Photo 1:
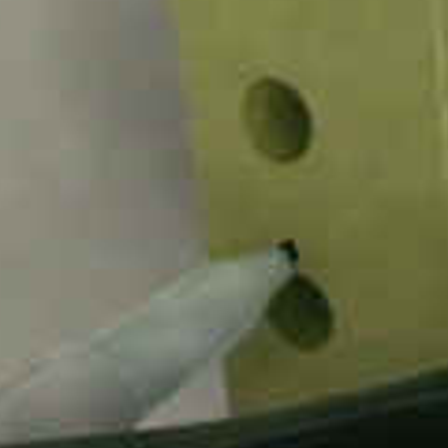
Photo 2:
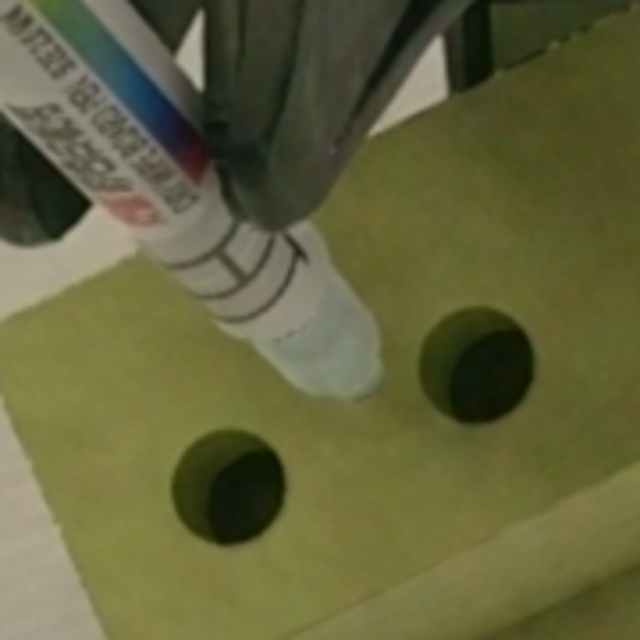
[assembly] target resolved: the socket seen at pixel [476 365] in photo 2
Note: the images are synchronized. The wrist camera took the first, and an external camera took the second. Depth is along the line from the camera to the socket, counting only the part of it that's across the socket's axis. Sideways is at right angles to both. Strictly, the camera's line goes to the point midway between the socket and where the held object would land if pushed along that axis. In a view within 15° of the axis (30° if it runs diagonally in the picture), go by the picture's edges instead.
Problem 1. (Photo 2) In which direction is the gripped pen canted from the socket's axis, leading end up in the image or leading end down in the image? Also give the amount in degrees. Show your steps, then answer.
Leading end at (365, 385)
50 mm back along its center line: (209, 214)
If it were straight, that would be at (211, 281)
The difference has a component of 67.1 px up in the image
At about 14.0 px/mm, that's 67.1 / 14.0 = 4.8 mm
Its rear end leans asin(4.8 / 50) = 6° that way, so its leading end points down in the image
=> 6° down
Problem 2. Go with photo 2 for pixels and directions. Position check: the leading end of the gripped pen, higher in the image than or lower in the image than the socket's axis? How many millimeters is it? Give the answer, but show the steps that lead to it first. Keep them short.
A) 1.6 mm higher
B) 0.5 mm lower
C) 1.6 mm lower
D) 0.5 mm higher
Leading end at (365, 385), socket at (476, 365)
Gap along the axis ≈ 2.0 mm
Pushed straight in, it lands at (370, 389)
Its miss has a component of 21.0 px down in the image
Scale that way ≈ 12.75 px/mm
Offset = 21.0 / 12.75 = 1.6 mm
=> C
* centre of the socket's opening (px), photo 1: (298, 312)
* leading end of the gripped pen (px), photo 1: (293, 249)
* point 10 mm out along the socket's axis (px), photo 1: (241, 347)
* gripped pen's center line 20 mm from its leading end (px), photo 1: (182, 330)
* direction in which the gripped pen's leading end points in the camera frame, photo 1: [0.52, -0.37, 0.77]
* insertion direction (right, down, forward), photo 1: [0.60, -0.33, 0.73]
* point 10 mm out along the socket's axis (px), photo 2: (449, 345)
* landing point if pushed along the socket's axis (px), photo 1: (305, 243)
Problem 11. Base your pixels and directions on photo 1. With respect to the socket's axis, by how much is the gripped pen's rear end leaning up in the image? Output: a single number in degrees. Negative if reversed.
-4
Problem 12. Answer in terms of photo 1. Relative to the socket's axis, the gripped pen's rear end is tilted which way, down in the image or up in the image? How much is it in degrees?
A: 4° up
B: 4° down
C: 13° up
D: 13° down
B
